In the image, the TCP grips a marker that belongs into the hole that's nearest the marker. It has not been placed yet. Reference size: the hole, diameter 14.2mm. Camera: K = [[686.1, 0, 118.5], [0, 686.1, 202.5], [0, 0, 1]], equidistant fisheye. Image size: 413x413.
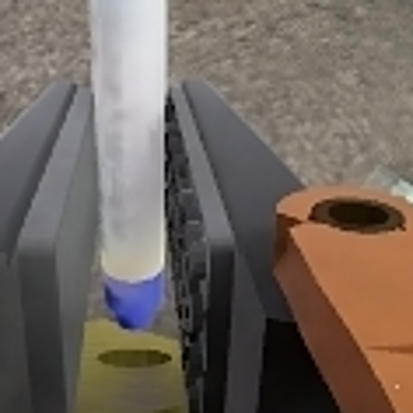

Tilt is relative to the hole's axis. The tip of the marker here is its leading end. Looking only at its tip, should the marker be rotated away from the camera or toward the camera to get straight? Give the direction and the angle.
Toward the camera, 30°
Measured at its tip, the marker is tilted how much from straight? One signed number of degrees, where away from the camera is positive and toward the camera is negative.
+30°
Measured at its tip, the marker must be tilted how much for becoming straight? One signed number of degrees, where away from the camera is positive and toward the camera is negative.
-30°
